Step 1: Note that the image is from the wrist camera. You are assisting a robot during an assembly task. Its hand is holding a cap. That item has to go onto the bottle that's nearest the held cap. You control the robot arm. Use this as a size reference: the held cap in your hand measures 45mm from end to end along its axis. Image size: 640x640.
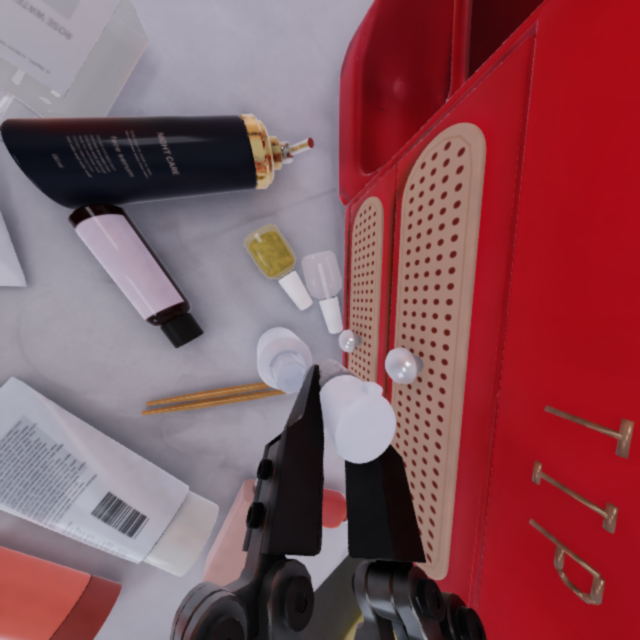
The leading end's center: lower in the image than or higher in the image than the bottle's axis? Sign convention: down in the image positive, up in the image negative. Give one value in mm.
-1
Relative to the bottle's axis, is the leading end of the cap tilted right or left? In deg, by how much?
0°
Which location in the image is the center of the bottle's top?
(292, 377)
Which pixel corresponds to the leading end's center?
(324, 380)
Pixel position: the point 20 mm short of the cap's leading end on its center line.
(338, 397)
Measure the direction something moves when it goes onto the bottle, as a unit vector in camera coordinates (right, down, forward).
[-0.30, -0.10, 0.95]
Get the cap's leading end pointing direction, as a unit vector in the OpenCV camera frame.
[-0.30, -0.08, 0.95]
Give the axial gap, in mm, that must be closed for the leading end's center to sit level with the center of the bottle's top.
13 mm
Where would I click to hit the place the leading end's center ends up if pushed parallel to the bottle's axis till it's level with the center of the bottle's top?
(317, 372)
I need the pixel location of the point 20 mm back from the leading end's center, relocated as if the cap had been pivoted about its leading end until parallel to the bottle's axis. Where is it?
(338, 398)
